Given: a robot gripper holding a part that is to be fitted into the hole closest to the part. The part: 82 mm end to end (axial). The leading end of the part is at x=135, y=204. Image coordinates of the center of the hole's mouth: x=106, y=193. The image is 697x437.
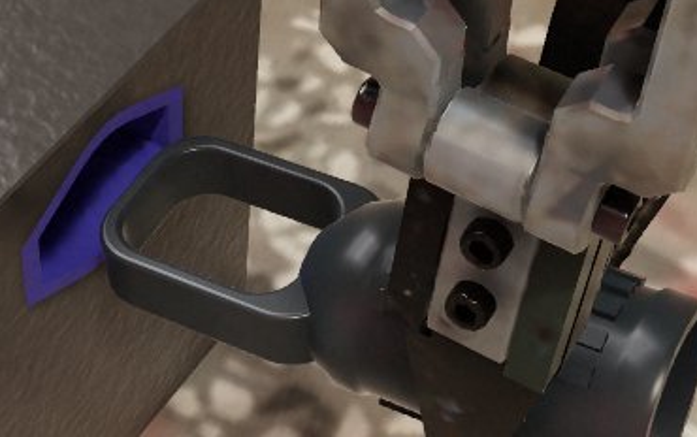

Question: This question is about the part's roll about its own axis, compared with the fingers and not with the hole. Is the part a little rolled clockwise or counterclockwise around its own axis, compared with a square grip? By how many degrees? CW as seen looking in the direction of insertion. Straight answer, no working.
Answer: Counterclockwise, 4°

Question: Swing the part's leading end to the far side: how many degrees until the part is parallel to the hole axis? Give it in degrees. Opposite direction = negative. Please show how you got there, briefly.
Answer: If it were straight, the part would be seen about 68° from end-on
It's seen about 62° from end-on
Its rear end leans 68 - 62 = 6° to the near side, so its leading end points to the far side
Answer: -6

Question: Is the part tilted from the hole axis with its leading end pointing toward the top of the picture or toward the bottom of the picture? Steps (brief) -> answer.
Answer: Leading end at x=135, y=204
50 mm back along its center line: x=442, y=318
If it were straight, that would be at x=429, y=369
The difference has a component of 50.9 px toward the top of the picture
At about 7.37 px/mm, that's 50.9 / 7.37 = 6.9 mm
Its rear end leans asin(6.9 / 50) = 8° that way, so its leading end points toward the bottom of the picture
Answer: Down

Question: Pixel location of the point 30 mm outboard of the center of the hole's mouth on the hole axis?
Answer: x=274, y=288

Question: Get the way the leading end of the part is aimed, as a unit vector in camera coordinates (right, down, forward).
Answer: [-0.84, -0.27, 0.48]

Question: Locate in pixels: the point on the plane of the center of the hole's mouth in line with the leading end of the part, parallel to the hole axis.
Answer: x=109, y=189

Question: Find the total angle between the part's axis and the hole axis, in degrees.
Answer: 10°
